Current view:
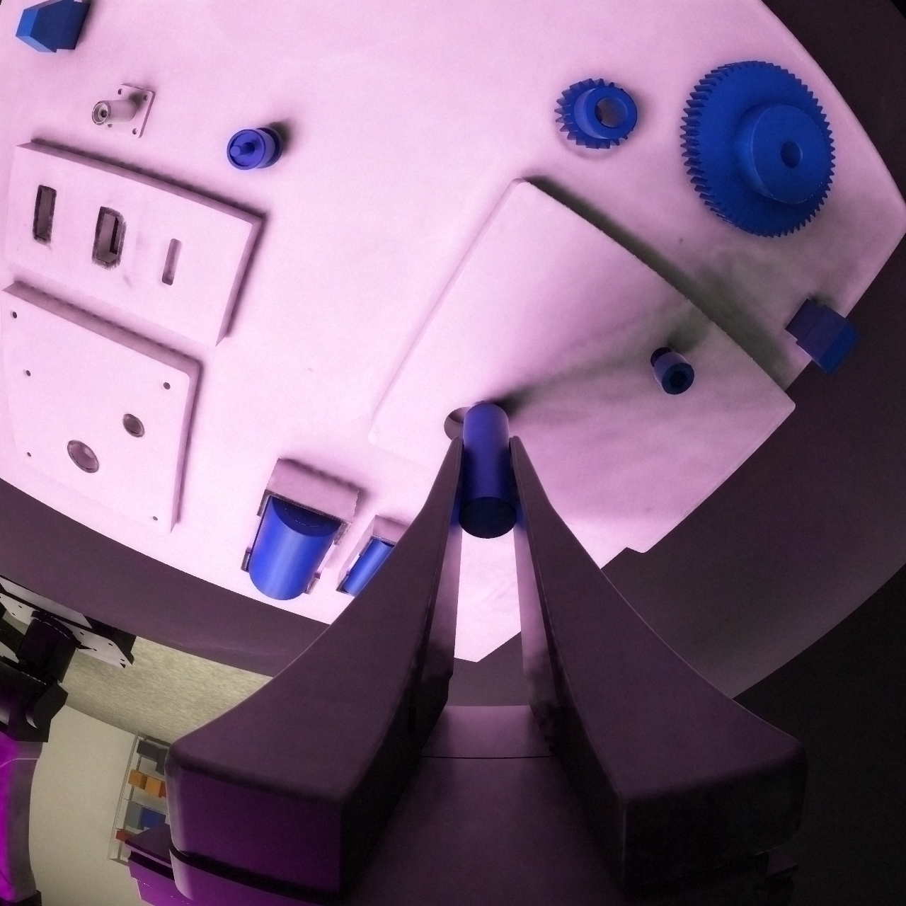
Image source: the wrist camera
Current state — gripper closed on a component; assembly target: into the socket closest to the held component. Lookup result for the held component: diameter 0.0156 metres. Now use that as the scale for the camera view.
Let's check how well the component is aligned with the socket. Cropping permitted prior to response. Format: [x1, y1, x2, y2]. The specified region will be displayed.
[320, 340, 550, 570]
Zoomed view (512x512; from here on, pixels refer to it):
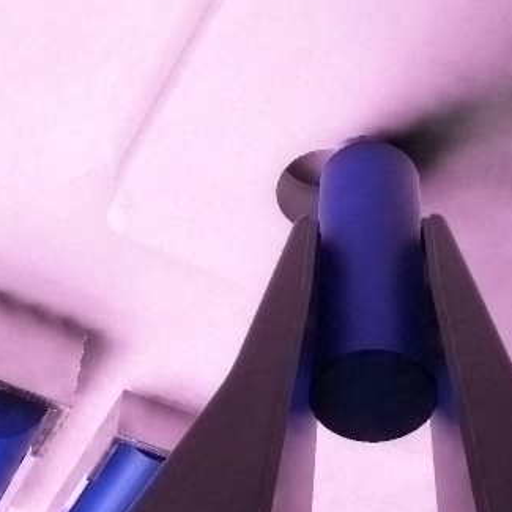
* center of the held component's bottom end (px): (369, 182)
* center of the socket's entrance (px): (328, 193)
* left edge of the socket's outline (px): (276, 197)
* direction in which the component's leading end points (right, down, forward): [0.05, -0.59, 0.81]
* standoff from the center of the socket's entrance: 2.7 mm
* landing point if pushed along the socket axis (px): (368, 172)

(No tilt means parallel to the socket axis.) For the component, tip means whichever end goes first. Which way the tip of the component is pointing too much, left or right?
It points too much to the right.

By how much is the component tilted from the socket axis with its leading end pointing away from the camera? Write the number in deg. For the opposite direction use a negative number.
3

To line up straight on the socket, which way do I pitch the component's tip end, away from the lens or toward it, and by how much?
Toward the lens, 3°

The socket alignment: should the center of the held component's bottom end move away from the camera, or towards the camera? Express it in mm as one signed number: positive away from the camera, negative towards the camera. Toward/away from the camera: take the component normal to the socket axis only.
3.3
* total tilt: 5°
